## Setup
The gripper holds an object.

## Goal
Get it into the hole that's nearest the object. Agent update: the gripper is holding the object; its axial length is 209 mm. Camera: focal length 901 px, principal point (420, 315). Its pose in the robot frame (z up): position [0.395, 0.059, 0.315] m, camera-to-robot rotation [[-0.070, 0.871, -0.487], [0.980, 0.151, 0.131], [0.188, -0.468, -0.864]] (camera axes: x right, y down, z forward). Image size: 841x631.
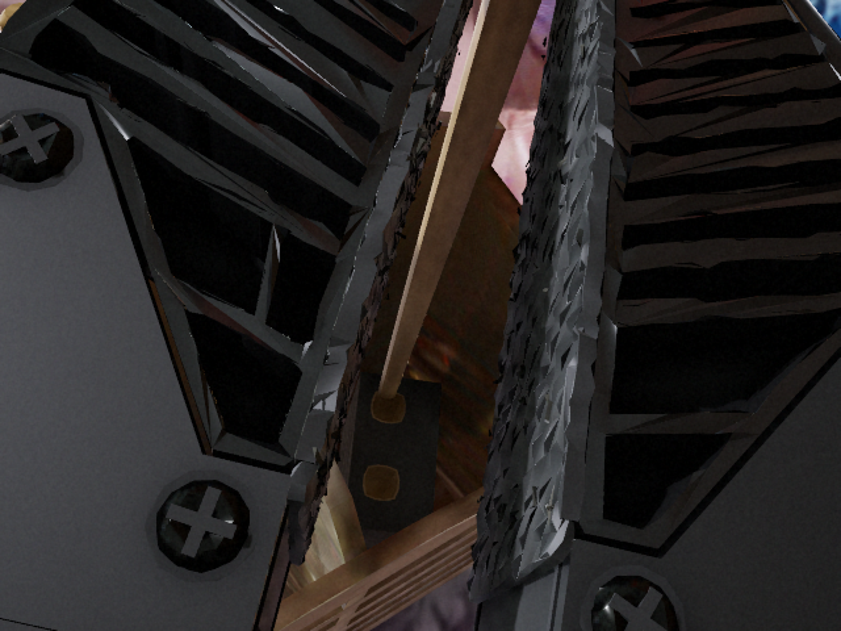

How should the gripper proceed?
Tilt the object's upper end 10° further from the camera, pivoting on its bottom. Move the object 2 mm to the right and 3 mm nearer to the camera. Then guide it straight in.

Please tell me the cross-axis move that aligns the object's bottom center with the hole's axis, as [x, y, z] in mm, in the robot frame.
[3.4, 1.1, 0.0]

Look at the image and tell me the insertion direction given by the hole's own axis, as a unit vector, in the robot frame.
[0.00, 0.00, -1.00]

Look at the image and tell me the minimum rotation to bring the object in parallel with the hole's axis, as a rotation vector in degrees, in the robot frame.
[-4, -10, 0]

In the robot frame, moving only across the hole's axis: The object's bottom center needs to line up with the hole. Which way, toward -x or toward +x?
+x
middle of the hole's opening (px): (388, 406)
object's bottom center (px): (387, 390)
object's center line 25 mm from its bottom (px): (394, 367)
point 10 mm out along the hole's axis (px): (394, 393)
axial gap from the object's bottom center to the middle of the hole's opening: 3 mm
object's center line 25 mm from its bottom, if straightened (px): (402, 353)
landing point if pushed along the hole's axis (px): (385, 395)
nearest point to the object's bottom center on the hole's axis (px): (390, 402)
